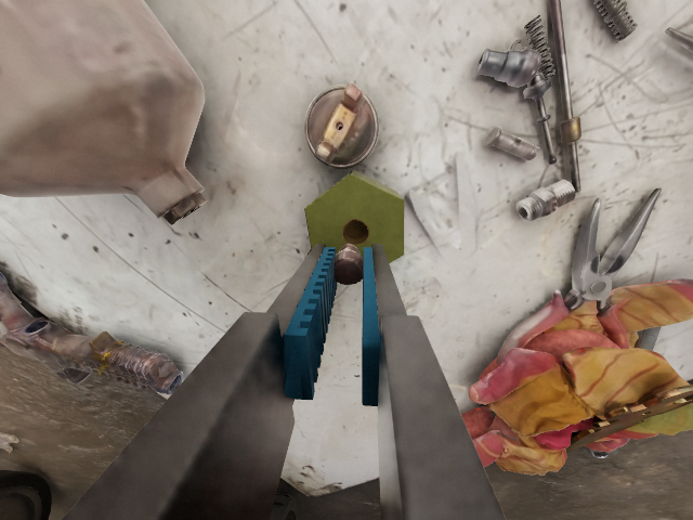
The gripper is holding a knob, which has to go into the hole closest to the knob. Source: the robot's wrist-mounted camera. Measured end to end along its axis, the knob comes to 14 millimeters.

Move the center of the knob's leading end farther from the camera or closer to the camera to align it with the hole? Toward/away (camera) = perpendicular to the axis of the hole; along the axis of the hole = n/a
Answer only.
Farther
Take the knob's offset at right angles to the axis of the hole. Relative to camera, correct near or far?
Far
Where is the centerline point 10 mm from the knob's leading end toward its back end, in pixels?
(348, 266)
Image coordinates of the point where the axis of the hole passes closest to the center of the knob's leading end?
(353, 255)
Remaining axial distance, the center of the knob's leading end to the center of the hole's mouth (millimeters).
29.9 mm
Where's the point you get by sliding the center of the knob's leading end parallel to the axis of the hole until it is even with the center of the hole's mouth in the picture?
(352, 229)
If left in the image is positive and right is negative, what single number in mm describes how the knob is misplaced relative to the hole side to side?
+1.6 mm
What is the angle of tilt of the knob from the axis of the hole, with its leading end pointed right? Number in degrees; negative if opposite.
-1.4
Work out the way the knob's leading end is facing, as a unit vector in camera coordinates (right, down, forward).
[0.06, -0.54, 0.84]
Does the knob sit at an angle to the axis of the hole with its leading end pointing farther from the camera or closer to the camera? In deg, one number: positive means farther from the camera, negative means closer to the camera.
-8.6
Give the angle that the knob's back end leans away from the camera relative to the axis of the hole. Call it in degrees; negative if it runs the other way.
8.6
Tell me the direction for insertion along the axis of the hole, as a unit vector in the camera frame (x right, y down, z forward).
[0.07, -0.41, 0.91]
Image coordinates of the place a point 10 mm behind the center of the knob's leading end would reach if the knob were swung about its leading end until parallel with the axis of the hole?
(347, 262)
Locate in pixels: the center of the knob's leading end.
(349, 251)
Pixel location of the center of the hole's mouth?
(355, 232)
